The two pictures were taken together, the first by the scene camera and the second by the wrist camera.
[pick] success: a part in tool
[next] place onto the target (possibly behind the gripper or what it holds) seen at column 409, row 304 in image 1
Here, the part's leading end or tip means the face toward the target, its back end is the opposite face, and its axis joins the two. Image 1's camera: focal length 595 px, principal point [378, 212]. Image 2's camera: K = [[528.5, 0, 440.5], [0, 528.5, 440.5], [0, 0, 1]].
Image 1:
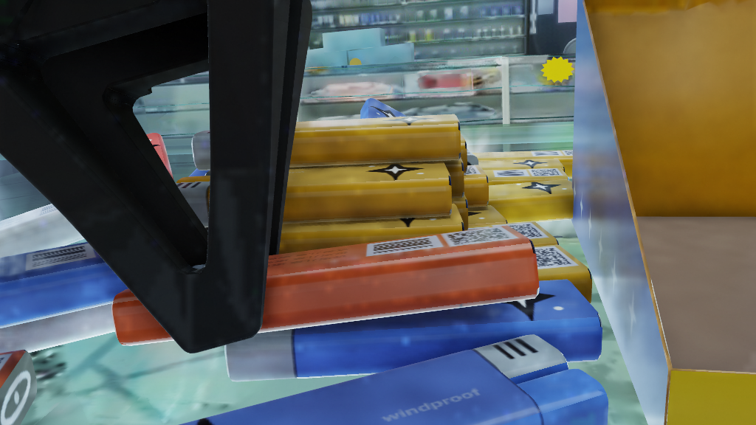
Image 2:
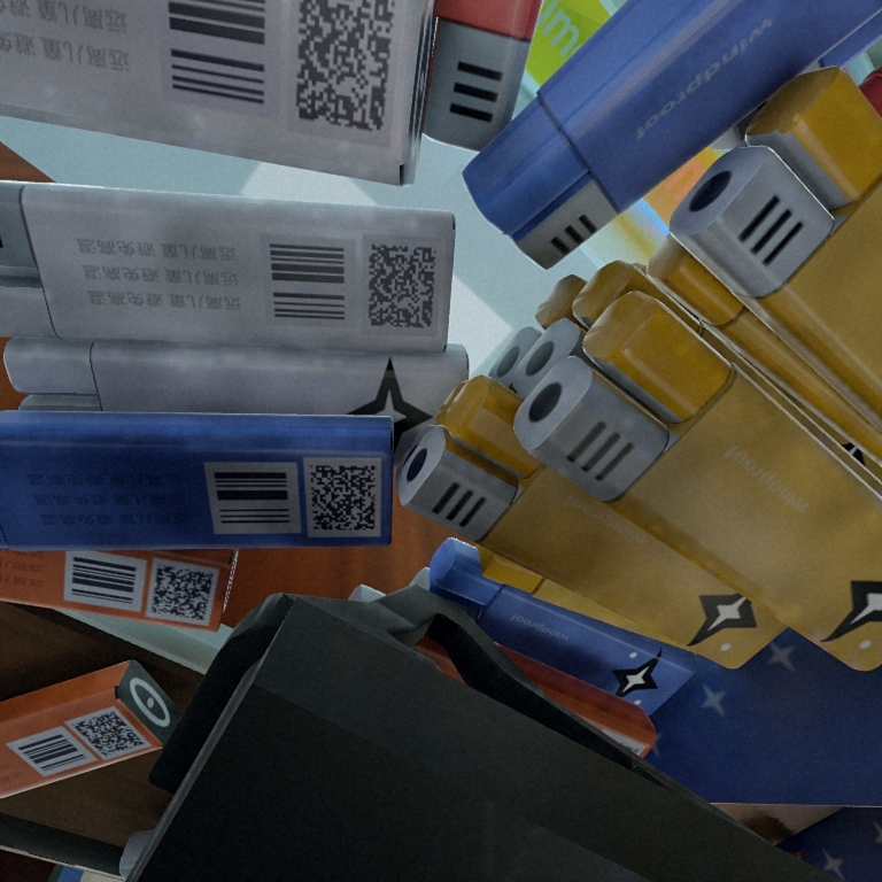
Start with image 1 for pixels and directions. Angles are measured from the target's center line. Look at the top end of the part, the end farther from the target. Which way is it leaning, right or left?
Left
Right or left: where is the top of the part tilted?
left
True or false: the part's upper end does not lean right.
true
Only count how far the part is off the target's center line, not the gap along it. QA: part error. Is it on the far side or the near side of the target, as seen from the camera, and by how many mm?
Near side, 12.9 mm
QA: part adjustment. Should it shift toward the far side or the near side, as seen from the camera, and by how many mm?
Far side, 12.9 mm
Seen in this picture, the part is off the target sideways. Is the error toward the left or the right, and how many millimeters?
Toward the left, 17.2 mm
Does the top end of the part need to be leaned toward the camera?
Yes
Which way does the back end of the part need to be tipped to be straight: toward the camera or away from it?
The back end needs to be tipped toward the camera.
